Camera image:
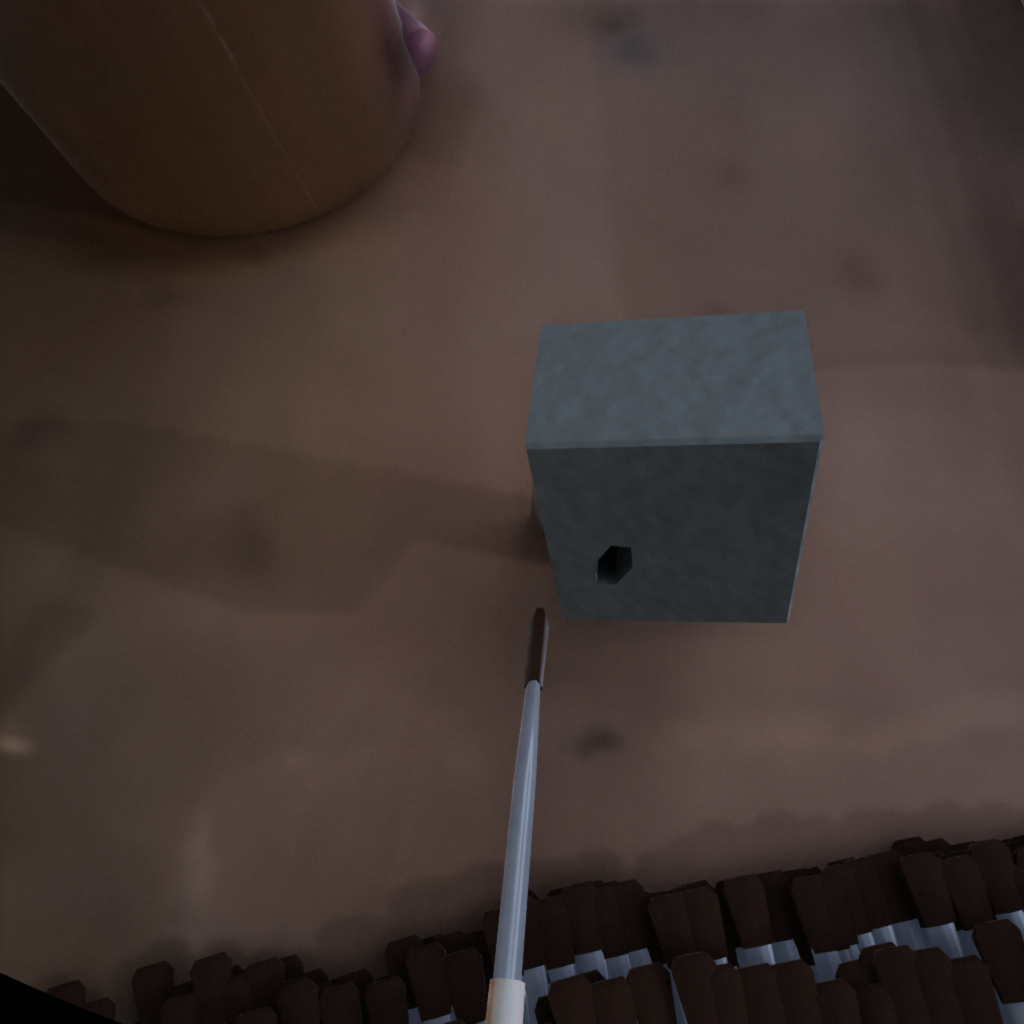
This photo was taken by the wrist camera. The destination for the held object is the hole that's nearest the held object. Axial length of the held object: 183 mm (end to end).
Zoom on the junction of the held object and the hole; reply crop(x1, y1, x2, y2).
crop(370, 420, 760, 810)
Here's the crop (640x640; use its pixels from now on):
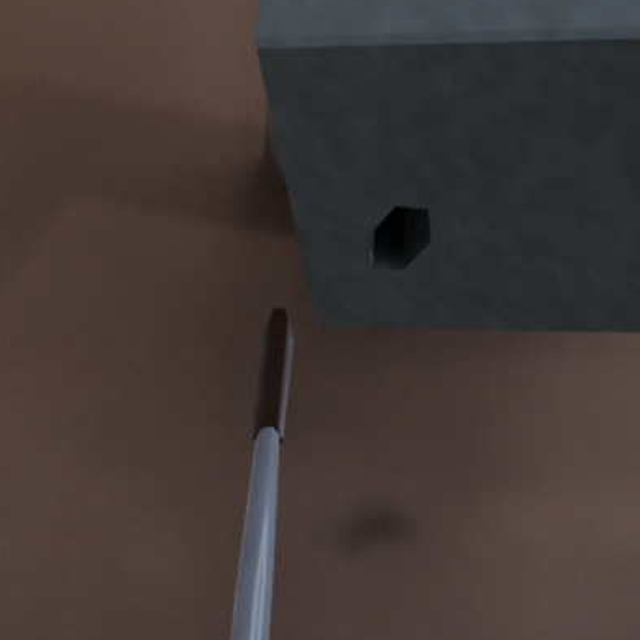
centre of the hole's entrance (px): (399, 239)
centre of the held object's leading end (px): (278, 321)
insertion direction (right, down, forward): [0.11, -0.78, 0.61]
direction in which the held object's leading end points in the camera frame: [0.10, -0.79, 0.60]
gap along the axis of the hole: 9.0 mm
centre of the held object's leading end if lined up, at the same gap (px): (394, 335)
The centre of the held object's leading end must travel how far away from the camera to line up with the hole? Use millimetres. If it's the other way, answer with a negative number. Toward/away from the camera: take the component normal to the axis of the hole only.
0.5
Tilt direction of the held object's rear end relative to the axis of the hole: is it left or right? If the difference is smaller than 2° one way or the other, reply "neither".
neither
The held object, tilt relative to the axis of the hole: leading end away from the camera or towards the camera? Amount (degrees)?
towards, 1°
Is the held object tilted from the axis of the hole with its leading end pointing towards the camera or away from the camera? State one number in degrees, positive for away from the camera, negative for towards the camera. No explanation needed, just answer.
-1
